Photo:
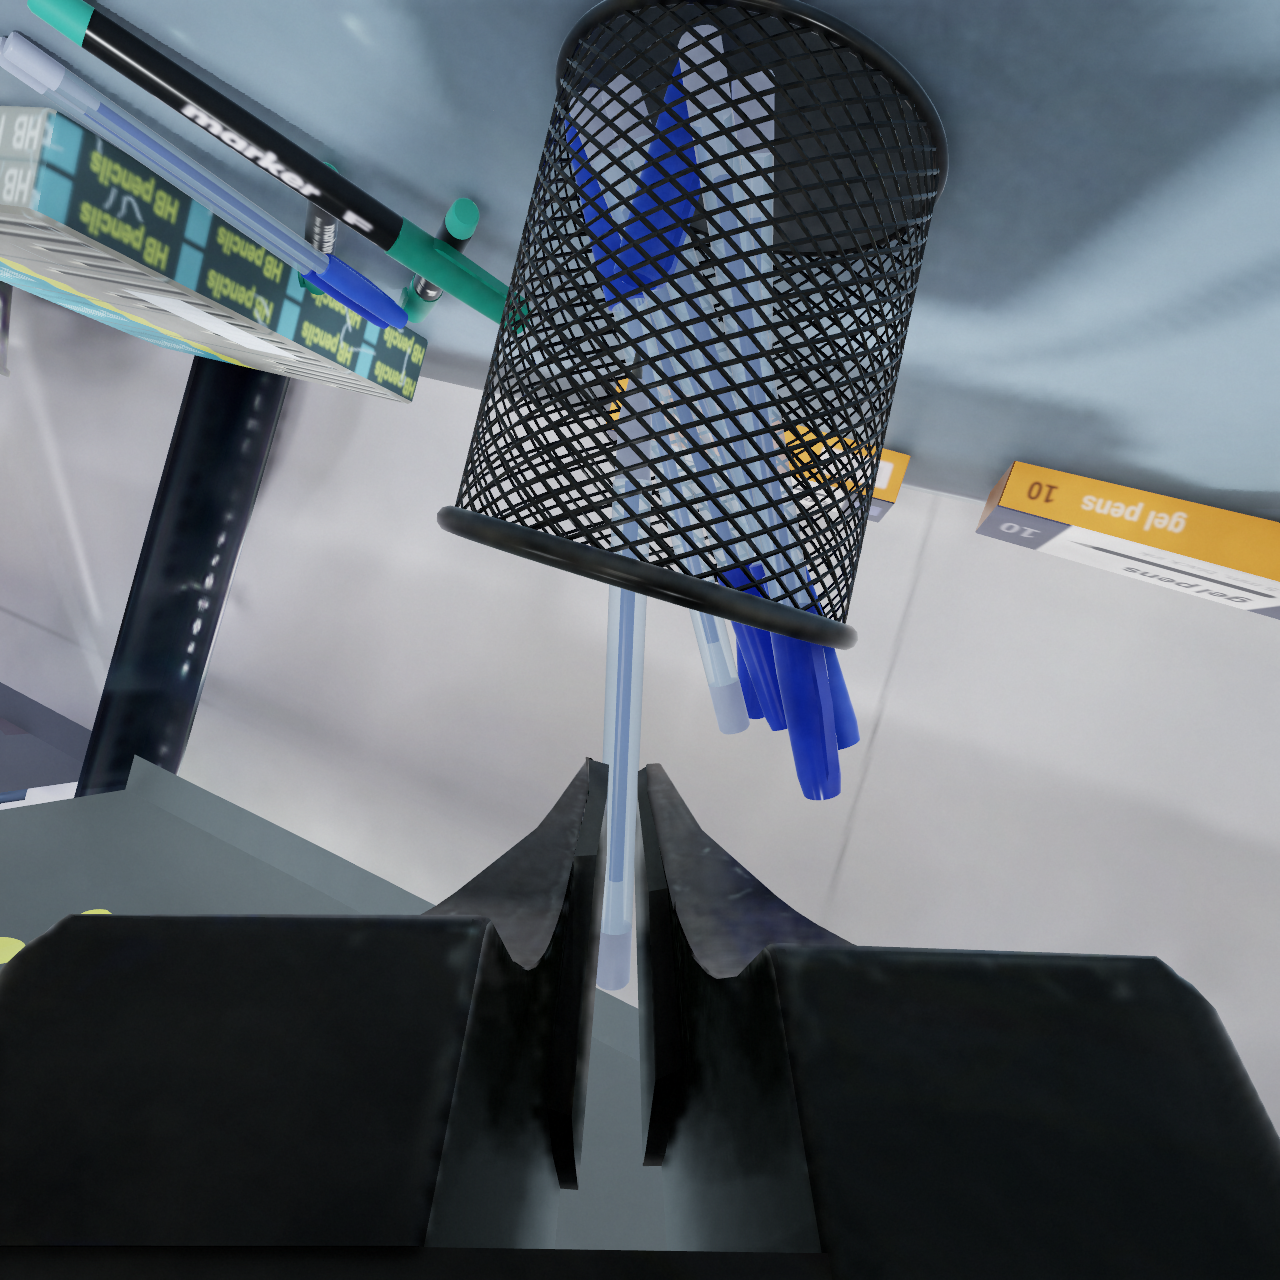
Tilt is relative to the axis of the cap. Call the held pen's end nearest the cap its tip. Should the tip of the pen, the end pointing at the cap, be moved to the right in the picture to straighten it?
Yes
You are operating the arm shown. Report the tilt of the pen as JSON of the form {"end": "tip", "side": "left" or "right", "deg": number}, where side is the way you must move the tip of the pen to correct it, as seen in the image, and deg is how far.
{"end": "tip", "side": "right", "deg": 14}
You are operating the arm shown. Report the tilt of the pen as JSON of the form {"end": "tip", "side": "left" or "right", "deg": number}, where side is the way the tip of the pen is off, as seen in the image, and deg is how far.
{"end": "tip", "side": "left", "deg": 14}
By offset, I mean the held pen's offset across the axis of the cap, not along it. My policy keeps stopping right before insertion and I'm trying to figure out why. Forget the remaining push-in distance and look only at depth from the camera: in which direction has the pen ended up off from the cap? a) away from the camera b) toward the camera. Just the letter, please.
a
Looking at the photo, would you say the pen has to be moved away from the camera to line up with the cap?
No
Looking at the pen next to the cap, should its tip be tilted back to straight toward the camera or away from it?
Its tip should be tilted back toward the camera.
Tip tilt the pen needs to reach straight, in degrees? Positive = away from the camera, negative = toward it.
-2°
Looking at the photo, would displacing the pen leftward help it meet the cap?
Yes
